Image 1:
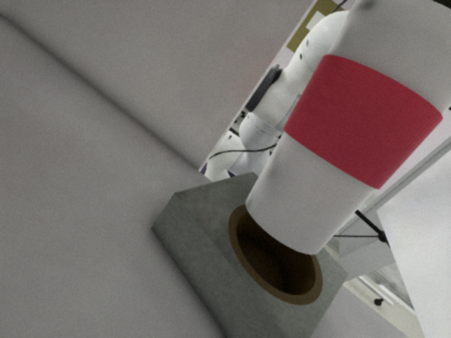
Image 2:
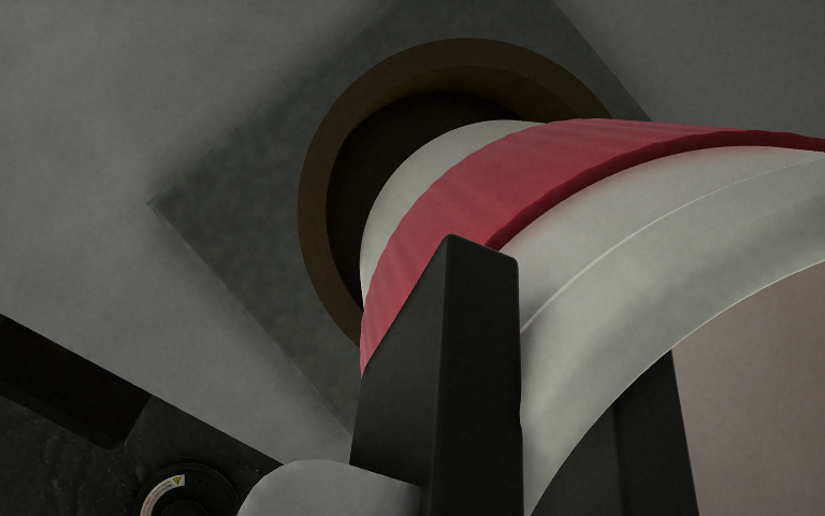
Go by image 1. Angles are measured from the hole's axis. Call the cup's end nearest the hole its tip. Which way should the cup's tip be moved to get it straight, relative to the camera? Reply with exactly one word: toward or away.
away
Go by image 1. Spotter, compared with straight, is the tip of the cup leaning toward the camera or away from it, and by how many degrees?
Toward the camera, 11°
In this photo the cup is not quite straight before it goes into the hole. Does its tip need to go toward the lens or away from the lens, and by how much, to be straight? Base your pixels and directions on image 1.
Away from the lens, 11°
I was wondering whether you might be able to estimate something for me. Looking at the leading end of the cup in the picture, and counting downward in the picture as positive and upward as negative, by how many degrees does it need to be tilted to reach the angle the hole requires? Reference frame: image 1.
-9°
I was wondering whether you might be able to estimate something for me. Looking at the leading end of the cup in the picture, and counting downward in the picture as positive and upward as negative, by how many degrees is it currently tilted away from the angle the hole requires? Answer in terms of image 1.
+9°
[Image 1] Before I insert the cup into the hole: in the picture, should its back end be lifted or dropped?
Dropped
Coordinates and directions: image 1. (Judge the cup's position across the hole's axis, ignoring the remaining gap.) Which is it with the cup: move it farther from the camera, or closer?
Move it closer to the camera, 6.8 mm.
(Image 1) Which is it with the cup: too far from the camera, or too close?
Too far from the camera, 6.8 mm.
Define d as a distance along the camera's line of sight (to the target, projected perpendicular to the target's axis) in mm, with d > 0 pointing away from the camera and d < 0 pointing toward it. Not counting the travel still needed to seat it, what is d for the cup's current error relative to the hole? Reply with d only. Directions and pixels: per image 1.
6.8
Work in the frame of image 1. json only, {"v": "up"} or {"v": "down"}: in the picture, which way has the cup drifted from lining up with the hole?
{"v": "up"}
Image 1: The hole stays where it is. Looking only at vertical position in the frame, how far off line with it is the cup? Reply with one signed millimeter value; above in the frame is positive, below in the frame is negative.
+10.8 mm
